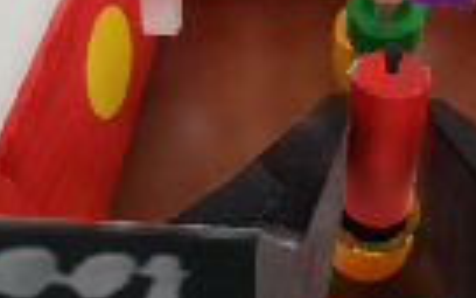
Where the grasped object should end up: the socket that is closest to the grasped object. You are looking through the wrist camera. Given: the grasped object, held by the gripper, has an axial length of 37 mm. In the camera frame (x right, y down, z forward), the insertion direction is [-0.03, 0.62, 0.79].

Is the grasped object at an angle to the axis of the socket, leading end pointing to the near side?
Yes
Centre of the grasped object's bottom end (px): [375, 201]
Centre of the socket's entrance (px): [372, 205]
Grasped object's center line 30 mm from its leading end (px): [390, 80]
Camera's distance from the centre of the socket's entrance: 12.8 cm
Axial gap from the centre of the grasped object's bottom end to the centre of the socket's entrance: 4.2 mm
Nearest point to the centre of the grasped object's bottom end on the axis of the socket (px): [373, 197]
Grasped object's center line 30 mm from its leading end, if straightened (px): [389, 126]
